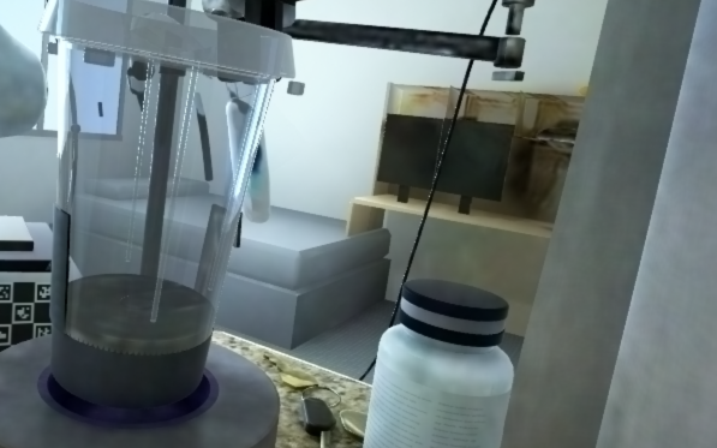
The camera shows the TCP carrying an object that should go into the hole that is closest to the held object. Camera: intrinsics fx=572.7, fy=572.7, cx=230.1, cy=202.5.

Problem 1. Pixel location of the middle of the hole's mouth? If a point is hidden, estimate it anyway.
(130, 381)
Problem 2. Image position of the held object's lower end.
(128, 366)
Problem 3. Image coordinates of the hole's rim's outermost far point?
(133, 349)
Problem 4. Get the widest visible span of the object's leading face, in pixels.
153
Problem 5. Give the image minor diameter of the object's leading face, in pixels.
78
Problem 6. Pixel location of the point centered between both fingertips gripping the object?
(249, 79)
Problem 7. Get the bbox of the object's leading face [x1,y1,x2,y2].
[49, 331, 202, 411]
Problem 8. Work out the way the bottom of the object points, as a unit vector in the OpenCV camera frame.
[-0.16, 0.96, 0.22]
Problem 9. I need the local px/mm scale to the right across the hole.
2.2
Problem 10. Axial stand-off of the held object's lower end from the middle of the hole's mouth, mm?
6.2 mm
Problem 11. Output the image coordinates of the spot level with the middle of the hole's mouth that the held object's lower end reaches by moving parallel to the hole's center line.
(126, 378)
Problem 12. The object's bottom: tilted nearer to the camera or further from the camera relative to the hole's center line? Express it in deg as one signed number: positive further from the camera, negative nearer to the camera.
5.2
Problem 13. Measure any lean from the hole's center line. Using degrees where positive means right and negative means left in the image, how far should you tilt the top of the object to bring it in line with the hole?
-2.2°
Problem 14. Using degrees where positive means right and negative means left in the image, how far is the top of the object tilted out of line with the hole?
2.2°
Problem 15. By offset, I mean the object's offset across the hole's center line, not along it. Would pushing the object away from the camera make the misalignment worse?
Yes
